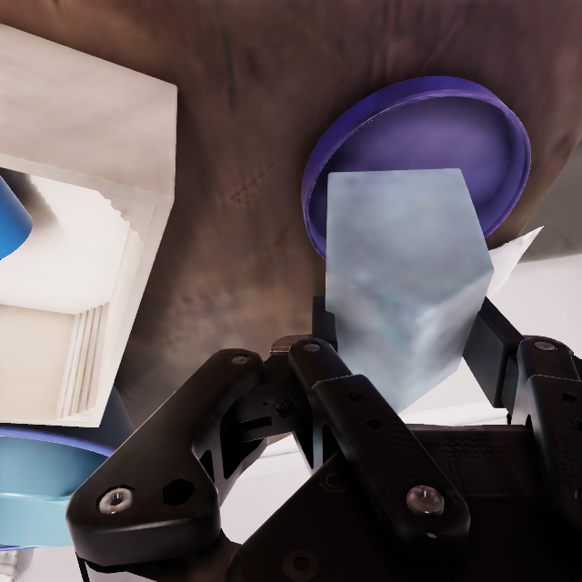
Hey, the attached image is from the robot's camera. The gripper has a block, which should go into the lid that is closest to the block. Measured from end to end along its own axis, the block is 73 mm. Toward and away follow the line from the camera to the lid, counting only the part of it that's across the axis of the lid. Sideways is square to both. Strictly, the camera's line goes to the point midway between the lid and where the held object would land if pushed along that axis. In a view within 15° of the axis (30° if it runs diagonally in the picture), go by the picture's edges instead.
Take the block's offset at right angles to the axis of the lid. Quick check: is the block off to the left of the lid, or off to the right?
It's off to the left.

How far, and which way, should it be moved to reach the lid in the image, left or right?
14.1 mm right

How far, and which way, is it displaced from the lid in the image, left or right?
14.1 mm left

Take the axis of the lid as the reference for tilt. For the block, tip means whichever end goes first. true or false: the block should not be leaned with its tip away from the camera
true

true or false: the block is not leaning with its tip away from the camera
false

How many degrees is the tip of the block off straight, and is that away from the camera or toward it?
7°, away from the camera

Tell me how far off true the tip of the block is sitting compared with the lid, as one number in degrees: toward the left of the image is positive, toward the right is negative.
-8°

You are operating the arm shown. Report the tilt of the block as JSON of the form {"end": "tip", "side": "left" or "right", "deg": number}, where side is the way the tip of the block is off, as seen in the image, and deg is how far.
{"end": "tip", "side": "right", "deg": 8}
